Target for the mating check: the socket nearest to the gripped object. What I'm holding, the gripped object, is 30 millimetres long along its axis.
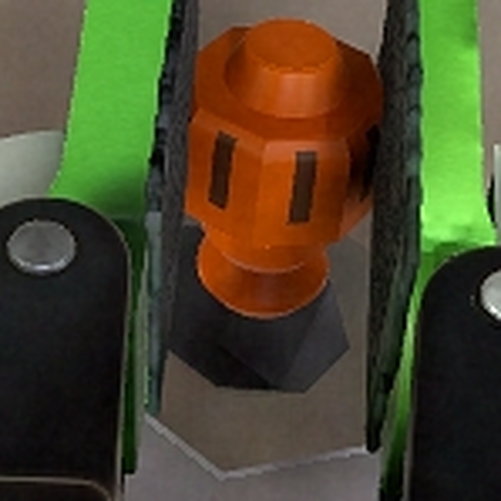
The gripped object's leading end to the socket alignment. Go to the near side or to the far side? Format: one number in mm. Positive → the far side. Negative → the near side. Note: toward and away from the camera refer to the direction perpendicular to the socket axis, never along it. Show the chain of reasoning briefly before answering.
Leading end at (260, 284), socket at (242, 306)
Gap along the axis ≈ 6.6 mm
Pushed straight in, it lands at (240, 328)
Its miss has a component of 20.9 px to the near side
Scale that way ≈ 6.67 px/mm
Offset = 20.9 / 6.67 = 3.1 mm
Answer: 3.1
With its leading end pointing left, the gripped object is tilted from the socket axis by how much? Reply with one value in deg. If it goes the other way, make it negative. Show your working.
Leading end at (260, 284)
30 mm back along its center line: (291, 43)
If it were straight, that would be at (363, 58)
The difference has a component of 71.7 px left
At about 11.07 px/mm, that's 71.7 / 11.07 = 6.5 mm
Its back end leans asin(6.5 / 30) = 13° that way, so its leading end points right
Answer: -13
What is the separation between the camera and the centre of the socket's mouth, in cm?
18.1 cm
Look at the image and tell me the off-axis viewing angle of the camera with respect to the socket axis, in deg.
47°
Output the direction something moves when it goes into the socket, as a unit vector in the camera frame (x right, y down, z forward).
[-0.32, 0.75, 0.58]
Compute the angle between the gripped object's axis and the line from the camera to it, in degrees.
47°
